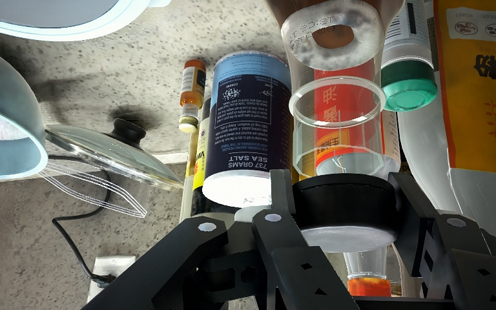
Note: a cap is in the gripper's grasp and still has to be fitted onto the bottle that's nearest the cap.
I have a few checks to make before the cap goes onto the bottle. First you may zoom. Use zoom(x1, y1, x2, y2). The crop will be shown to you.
zoom(260, 80, 440, 260)
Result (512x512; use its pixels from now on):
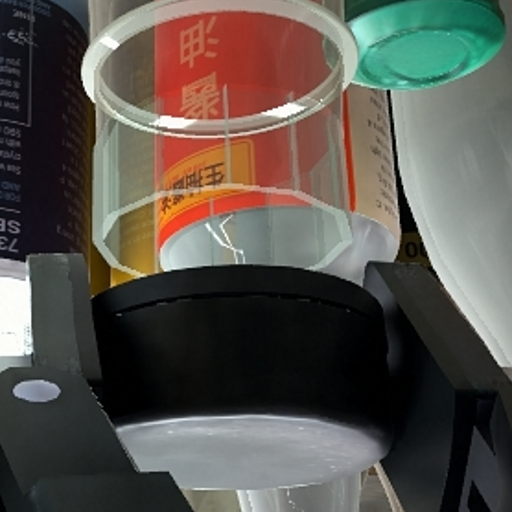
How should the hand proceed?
It's lined up and straight, so slide it straight on.
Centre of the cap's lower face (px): (225, 321)
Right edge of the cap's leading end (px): (383, 315)
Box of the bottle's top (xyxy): [93, 183, 352, 288]
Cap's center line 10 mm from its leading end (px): (229, 394)
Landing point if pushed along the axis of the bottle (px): (221, 240)
